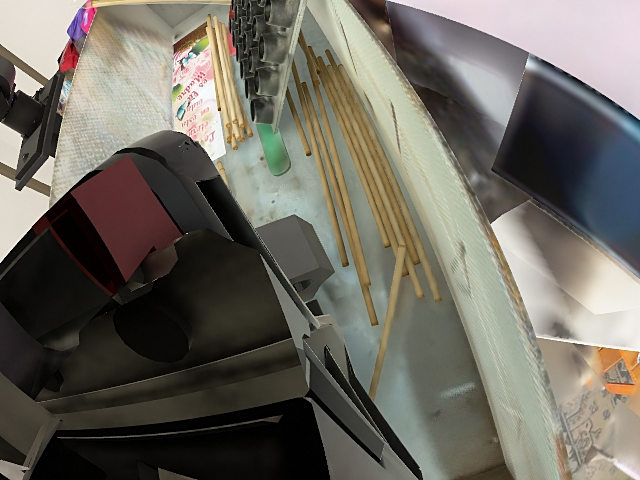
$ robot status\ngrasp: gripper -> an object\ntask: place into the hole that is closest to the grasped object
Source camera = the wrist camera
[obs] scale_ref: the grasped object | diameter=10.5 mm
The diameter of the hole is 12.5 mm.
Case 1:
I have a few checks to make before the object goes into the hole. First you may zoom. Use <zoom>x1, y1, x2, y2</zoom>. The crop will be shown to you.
<zoom>240, 240, 340, 340</zoom>
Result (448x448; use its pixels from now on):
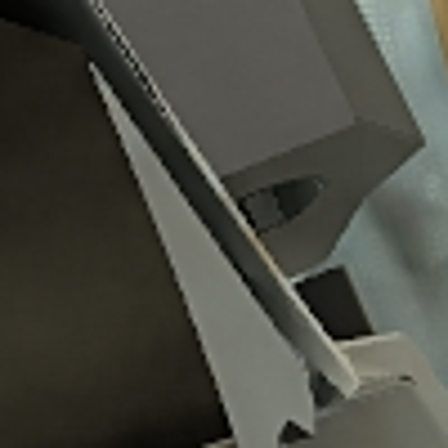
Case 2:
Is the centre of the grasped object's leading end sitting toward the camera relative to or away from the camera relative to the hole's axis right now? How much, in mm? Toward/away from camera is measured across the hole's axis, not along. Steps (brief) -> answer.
Leading end at (295, 288), hole at (259, 213)
Gap along the axis ≈ 5.6 mm
Pushed straight in, it lands at (271, 235)
Its miss has a component of 25.0 px away from the camera
Scale that way ≈ 2.8 px/mm
Offset = 25.0 / 2.8 = 8.9 mm
Answer: away, 8.9 mm
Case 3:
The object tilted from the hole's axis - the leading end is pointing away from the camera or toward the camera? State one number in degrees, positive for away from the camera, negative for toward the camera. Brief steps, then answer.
If it were straight, the object would be seen about 78° from end-on
It's seen about 86° from end-on
Its tail end leans 86 - 78 = 8° away from the camera, so its leading end points toward the camera
Answer: -8
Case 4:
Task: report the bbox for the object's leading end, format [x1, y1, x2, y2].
[244, 264, 345, 311]
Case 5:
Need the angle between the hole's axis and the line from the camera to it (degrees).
75°
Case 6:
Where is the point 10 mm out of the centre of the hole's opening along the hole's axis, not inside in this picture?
(304, 313)
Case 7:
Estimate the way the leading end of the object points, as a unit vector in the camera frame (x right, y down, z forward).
[-0.42, -0.88, 0.23]
